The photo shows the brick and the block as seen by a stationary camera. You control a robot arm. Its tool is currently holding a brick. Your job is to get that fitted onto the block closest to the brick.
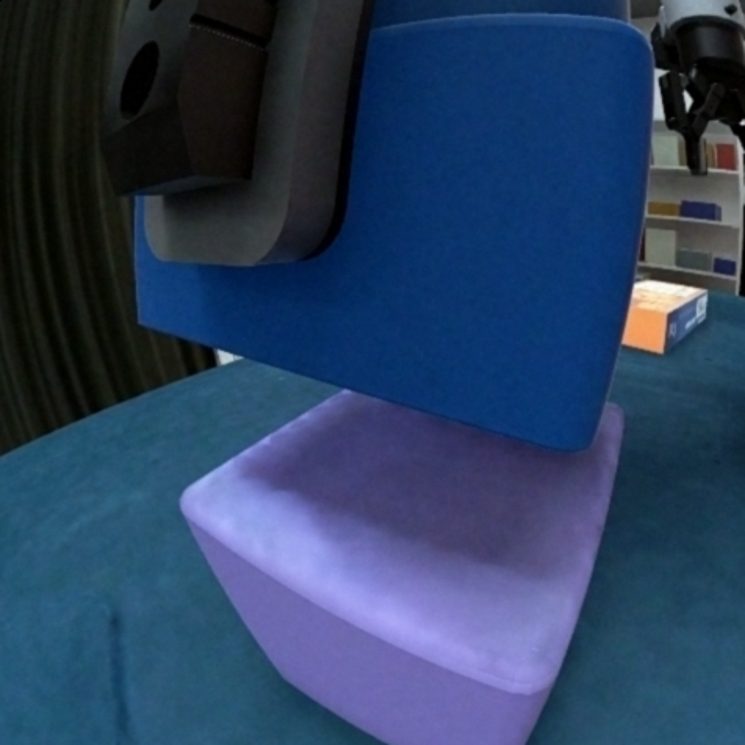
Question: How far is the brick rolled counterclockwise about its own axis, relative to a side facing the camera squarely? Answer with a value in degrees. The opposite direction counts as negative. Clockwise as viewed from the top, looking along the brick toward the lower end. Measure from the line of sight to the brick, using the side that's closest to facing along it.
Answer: -26.8

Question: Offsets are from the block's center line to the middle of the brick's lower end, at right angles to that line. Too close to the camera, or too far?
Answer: Too far.

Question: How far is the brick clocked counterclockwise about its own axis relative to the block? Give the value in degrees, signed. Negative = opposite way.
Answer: 4.4

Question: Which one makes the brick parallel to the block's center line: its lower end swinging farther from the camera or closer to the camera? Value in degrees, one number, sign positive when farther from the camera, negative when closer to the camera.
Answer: 0.6

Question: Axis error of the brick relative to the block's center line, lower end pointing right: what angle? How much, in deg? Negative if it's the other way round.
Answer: -10.4

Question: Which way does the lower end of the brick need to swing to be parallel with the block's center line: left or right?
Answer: right
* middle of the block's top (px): (419, 446)
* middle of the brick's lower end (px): (406, 317)
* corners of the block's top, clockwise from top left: (174, 490), (378, 366), (623, 401), (544, 679)
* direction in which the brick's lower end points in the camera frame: [-0.10, 0.91, 0.40]
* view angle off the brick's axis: 78.2°
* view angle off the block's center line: 58.7°
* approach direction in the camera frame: [0.08, 0.91, 0.42]
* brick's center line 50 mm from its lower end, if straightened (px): (380, 30)
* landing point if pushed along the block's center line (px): (418, 443)
